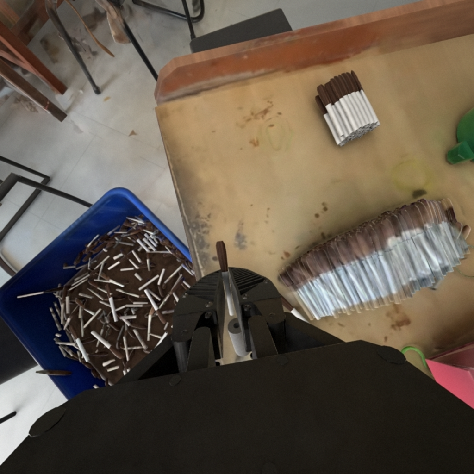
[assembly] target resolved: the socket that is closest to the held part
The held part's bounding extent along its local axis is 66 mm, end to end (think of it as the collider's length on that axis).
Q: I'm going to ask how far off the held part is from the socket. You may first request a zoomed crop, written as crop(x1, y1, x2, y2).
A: crop(190, 260, 290, 360)
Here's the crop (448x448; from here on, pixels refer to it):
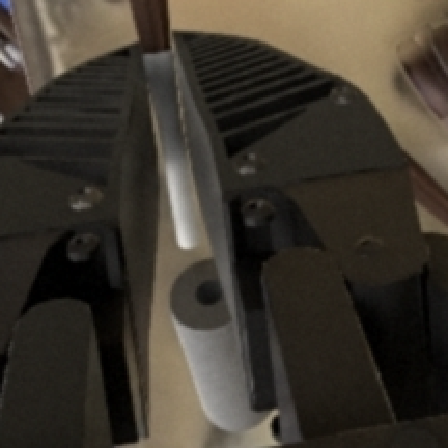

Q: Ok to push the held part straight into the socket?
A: No. Tilt the held part's back end 6 deg left and 13 deg closer to the camera, pivoting on its leading end. Shift the held part 0.8 mm right and 3.7 mm closer to the camera. Then push it straight in.

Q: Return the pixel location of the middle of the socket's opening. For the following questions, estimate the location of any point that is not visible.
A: (209, 292)

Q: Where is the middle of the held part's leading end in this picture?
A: (189, 241)

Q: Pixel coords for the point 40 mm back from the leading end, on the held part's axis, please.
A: (156, 50)

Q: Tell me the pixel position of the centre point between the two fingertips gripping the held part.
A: (166, 105)

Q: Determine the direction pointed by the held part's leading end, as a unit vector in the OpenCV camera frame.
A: [0.15, 0.97, 0.20]

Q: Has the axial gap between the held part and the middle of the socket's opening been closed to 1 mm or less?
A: no

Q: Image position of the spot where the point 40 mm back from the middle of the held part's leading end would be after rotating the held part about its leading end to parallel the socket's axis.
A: (139, 80)

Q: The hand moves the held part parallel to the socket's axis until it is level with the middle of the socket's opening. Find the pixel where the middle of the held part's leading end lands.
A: (201, 279)

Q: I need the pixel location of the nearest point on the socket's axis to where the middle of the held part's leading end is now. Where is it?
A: (198, 254)
